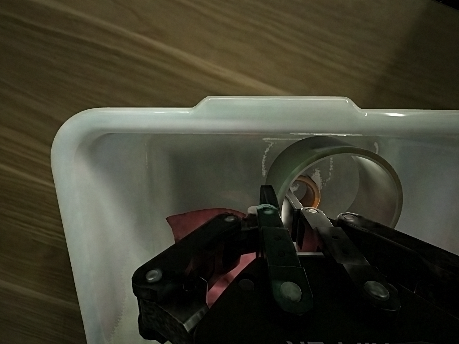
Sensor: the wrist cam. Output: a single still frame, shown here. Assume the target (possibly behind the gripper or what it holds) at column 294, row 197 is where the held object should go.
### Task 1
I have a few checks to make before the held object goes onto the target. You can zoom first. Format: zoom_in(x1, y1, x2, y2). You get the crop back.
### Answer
zoom_in(250, 110, 410, 270)
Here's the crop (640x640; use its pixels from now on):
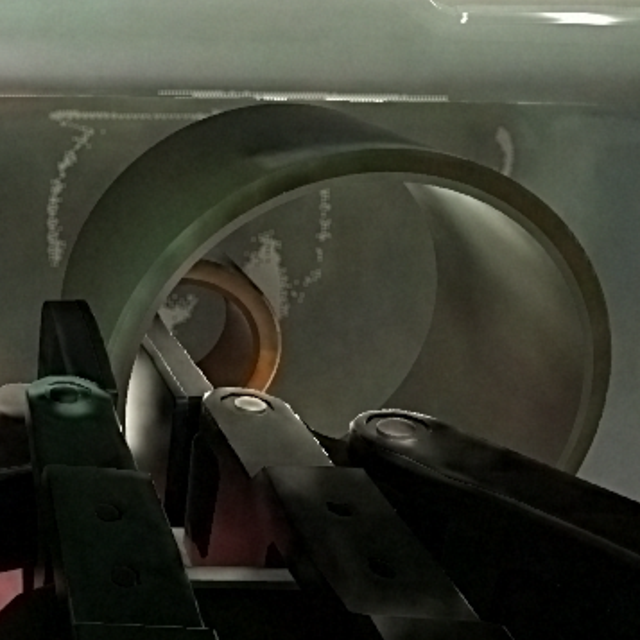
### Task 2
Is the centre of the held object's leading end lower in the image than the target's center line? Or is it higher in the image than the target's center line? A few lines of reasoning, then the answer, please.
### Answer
Leading end at (257, 306), target at (175, 349)
Gap along the axis ≈ 10.2 mm
Pushed straight on, it lands at (244, 291)
Its miss has a component of 59.7 px up in the image
Scale that way ≈ 4.18 px/mm
Offset = 59.7 / 4.18 = 14.3 mm
=> Higher
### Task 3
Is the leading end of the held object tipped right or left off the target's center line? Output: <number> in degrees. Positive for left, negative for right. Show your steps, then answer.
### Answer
Leading end at (257, 306)
30 mm back along its center line: (314, 367)
If it were straight, that would be at (307, 361)
The difference has a component of 8.0 px right
At about 5.63 px/mm, that's 8.0 / 5.63 = 1.4 mm
Its rear end leans asin(1.4 / 30) = 3° that way, so its leading end points left
=> 3
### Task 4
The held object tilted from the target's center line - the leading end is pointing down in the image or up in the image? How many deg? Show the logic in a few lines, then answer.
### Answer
Leading end at (257, 306)
30 mm back along its center line: (314, 367)
If it were straight, that would be at (307, 361)
The difference has a component of 5.4 px down in the image
At about 5.15 px/mm, that's 5.4 / 5.15 = 1.0 mm
Its rear end leans asin(1.0 / 30) = 2° that way, so its leading end points up in the image
=> Up, 2 deg
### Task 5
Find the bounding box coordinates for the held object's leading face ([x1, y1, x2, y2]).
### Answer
[60, 103, 460, 484]
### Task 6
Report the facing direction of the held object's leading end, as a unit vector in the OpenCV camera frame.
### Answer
[0.01, -0.30, 0.95]
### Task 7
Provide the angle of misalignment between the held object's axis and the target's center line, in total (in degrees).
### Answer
3 deg
